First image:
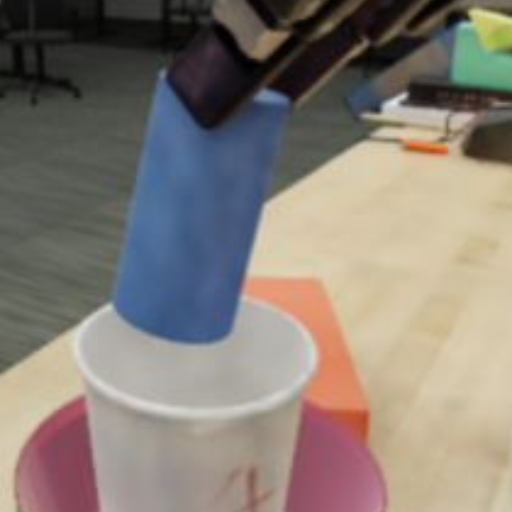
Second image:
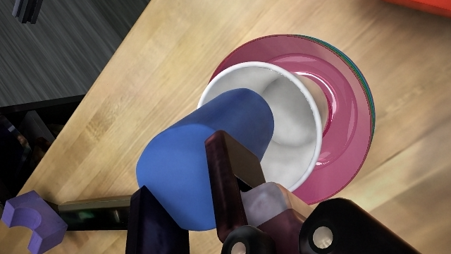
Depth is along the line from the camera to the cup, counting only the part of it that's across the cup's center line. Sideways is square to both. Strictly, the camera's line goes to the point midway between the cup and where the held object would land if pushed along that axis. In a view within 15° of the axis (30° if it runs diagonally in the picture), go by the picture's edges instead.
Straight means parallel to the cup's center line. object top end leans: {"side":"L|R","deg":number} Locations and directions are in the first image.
{"side":"R","deg":12}

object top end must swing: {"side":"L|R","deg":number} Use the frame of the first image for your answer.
{"side":"L","deg":12}

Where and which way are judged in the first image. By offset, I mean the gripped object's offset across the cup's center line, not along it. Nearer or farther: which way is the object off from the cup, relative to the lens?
Farther

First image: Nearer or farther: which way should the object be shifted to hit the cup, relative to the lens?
Nearer

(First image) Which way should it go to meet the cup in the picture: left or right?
Right

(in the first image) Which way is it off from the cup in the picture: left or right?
Left
